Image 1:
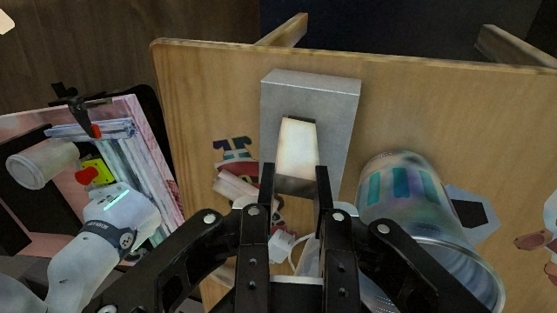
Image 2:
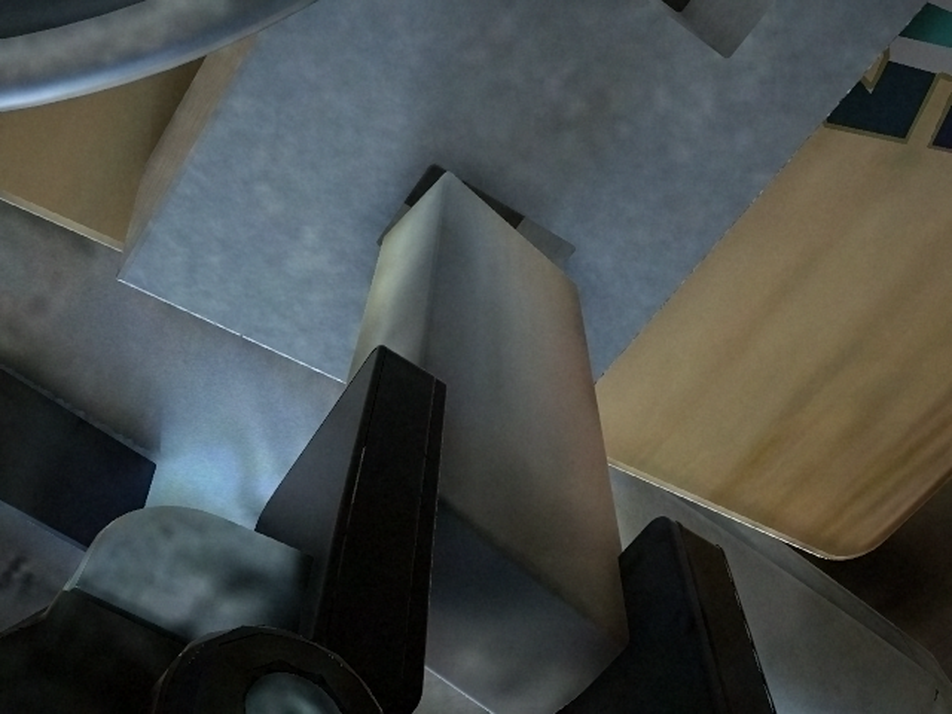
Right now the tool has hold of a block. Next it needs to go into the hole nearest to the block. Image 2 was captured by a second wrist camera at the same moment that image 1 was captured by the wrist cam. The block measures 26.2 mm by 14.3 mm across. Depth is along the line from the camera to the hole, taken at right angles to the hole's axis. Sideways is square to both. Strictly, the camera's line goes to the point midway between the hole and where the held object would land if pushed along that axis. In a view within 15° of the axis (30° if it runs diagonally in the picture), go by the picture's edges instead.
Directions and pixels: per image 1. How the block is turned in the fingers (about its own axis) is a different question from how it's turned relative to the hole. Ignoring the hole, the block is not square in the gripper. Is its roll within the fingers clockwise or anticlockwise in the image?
Clockwise
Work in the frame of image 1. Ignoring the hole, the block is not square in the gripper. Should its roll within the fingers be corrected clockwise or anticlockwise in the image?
Anticlockwise
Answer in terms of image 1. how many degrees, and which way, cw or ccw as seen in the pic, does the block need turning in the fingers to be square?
9° ccw
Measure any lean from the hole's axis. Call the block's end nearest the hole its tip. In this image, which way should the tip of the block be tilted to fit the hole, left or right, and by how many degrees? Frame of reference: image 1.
Right, 11 degrees
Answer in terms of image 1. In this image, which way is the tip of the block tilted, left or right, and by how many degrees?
Left, 11 degrees
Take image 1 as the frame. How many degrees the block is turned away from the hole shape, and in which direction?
8° clockwise
